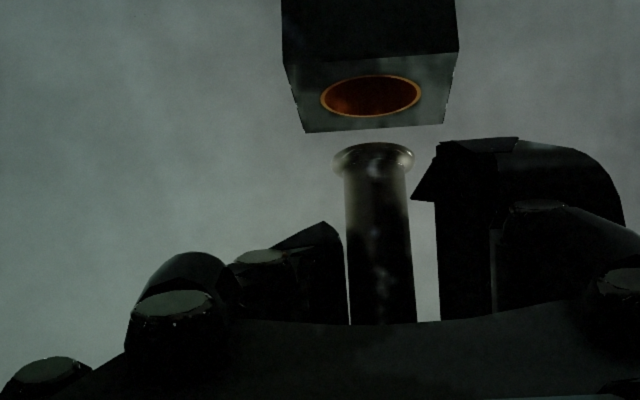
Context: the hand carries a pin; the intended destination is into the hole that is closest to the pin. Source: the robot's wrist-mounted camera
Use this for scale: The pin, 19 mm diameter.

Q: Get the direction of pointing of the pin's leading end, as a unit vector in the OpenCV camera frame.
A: [-0.04, -0.94, 0.33]

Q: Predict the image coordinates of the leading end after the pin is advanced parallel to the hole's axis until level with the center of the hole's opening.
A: [368, 94]

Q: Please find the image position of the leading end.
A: [372, 157]

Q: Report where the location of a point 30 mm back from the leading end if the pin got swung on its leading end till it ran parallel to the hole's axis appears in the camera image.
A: [380, 291]

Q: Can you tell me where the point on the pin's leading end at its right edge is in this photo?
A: [415, 154]

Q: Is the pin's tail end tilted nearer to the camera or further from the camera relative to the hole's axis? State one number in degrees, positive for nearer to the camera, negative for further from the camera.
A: 4

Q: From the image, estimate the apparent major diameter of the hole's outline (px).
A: 93 px

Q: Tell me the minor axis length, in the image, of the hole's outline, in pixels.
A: 38 px

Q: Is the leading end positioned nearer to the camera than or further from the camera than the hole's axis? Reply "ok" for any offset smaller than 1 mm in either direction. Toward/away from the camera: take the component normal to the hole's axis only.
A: nearer

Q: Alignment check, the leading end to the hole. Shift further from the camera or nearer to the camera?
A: further

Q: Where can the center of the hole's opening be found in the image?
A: [370, 97]

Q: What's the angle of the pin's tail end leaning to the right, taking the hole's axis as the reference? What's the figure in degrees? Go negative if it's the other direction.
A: 0
